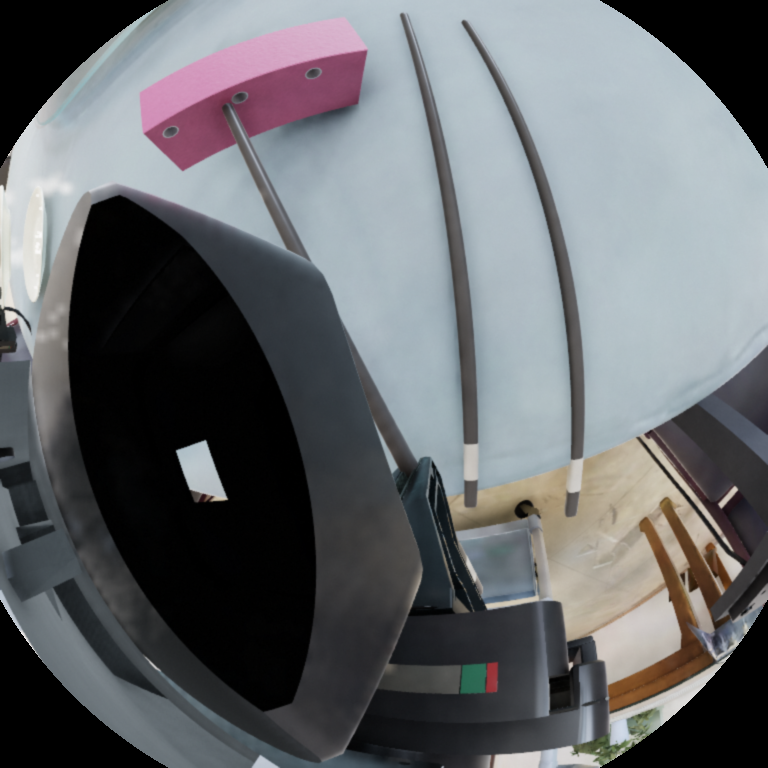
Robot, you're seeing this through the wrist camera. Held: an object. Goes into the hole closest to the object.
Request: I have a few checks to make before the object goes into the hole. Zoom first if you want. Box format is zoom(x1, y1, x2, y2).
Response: zoom(180, 70, 280, 170)
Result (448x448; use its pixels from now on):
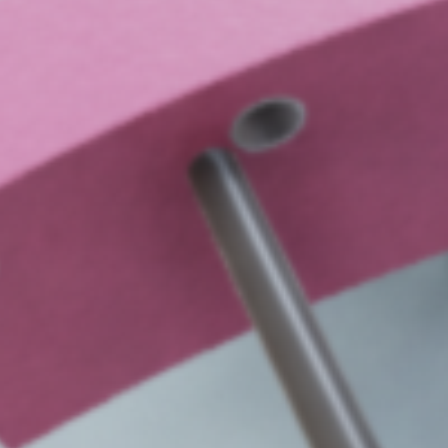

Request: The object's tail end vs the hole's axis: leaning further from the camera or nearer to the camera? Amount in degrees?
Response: 4° further

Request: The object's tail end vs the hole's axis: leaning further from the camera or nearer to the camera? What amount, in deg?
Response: 4° further

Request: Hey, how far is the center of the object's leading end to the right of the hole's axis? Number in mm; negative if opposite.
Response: -5.6

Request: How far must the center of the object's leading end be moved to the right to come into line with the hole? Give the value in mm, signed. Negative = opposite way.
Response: 5.6

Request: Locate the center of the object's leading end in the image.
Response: (207, 159)

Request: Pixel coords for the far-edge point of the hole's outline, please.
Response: (273, 143)

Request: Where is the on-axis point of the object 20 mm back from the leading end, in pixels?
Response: (279, 310)

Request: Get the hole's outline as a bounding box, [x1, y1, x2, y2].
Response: [235, 101, 300, 146]

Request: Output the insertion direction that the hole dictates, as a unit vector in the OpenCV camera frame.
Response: [-0.36, -0.90, -0.25]

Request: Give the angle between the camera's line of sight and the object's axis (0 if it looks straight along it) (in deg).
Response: 48

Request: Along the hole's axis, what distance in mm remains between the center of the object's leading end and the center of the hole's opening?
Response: 0.8 mm

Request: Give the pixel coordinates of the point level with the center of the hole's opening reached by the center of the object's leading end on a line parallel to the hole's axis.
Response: (205, 154)
